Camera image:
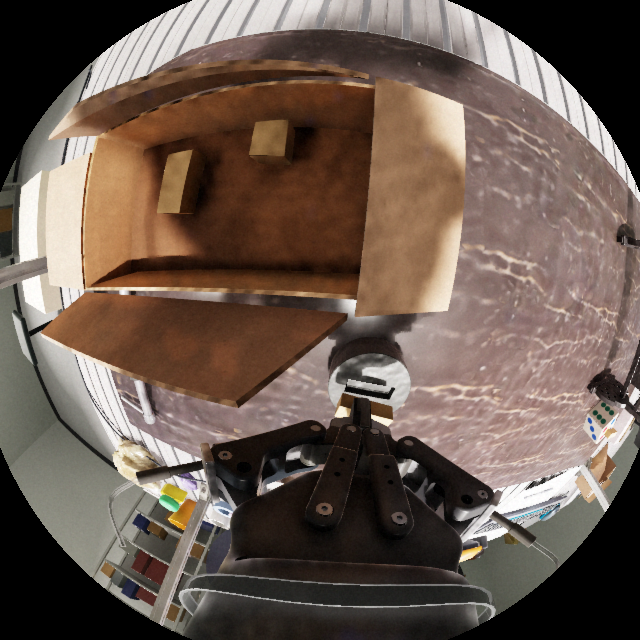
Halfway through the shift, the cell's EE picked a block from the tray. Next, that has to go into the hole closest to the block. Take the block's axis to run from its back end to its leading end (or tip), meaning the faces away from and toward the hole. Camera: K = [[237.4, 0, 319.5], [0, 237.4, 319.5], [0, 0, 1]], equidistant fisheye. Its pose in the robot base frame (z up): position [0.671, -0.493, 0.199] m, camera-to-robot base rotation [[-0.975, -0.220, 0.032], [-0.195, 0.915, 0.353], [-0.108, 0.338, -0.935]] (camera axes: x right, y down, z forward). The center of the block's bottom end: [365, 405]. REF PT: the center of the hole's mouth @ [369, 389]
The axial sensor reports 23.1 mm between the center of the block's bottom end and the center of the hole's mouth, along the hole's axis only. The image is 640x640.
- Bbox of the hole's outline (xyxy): [343, 378, 395, 400]
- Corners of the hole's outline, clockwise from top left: [347, 378], [395, 387], [390, 400], [343, 391]
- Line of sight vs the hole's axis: 37°
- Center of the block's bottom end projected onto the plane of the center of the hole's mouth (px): [363, 387]
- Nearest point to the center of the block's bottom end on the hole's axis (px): [371, 407]
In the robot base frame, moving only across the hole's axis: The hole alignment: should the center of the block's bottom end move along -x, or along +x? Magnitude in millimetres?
6 mm -x
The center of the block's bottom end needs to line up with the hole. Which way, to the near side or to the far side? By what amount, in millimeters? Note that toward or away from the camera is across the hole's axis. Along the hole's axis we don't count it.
3 mm to the far side
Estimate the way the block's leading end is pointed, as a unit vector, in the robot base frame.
[-0.08, -0.10, -0.99]
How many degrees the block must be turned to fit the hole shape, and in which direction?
3° counterclockwise
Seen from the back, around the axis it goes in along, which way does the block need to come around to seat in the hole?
Counterclockwise
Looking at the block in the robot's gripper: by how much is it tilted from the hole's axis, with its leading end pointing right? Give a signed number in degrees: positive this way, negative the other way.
6
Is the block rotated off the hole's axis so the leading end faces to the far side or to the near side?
Near side
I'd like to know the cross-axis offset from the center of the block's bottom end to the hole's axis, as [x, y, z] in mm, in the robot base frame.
[-6.0, 0.9, 0.0]
